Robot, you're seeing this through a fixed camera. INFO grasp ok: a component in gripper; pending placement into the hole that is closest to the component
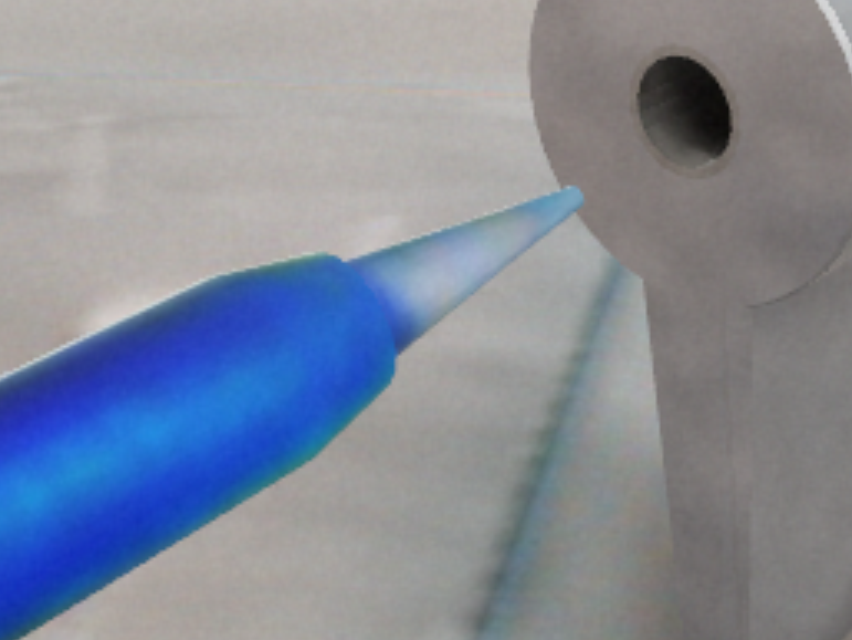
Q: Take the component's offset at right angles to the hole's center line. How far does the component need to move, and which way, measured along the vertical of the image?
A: 2.1 mm toward the top

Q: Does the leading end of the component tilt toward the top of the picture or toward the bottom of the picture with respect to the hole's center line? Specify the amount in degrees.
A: up, 3 degrees

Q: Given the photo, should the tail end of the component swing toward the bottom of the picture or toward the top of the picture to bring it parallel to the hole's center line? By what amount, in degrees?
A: up, 3 degrees

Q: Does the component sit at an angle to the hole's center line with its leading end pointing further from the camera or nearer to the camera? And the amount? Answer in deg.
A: nearer, 7 degrees

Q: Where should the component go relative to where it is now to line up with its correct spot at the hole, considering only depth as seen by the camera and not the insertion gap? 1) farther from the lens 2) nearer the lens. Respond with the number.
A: 2

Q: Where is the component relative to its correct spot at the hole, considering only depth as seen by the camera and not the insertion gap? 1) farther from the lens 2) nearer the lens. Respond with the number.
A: 1

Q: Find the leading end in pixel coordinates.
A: (575, 196)

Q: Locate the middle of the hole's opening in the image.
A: (683, 112)

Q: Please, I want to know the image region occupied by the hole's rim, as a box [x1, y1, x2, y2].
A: [637, 55, 731, 168]

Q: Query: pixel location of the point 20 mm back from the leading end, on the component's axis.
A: (323, 333)

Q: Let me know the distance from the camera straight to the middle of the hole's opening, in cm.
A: 10.6 cm

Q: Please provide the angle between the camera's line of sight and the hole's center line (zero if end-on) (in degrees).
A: 41 degrees

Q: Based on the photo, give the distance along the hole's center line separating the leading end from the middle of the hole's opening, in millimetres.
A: 12.3 mm

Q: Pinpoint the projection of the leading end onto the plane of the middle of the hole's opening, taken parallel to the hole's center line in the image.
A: (687, 143)
